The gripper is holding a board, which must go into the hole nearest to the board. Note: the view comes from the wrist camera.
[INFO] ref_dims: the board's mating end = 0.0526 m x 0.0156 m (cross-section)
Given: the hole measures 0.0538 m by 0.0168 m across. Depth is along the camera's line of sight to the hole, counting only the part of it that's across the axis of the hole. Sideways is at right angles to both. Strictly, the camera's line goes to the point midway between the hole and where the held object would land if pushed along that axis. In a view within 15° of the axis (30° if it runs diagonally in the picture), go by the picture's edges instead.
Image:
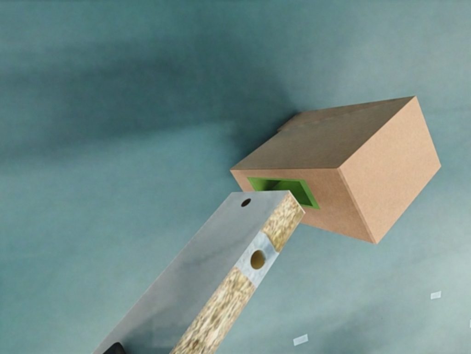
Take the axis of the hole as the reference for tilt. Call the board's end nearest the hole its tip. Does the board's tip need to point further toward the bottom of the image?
Yes

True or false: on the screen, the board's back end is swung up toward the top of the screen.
False

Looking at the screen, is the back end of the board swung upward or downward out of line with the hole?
downward

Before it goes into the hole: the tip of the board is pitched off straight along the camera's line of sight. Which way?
Away from the lens

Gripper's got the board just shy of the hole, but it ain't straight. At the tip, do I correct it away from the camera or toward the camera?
Toward

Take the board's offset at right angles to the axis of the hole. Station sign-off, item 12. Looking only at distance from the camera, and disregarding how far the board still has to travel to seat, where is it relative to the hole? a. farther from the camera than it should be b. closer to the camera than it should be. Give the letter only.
b

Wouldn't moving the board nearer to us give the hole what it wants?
No

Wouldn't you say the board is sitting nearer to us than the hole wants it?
Yes
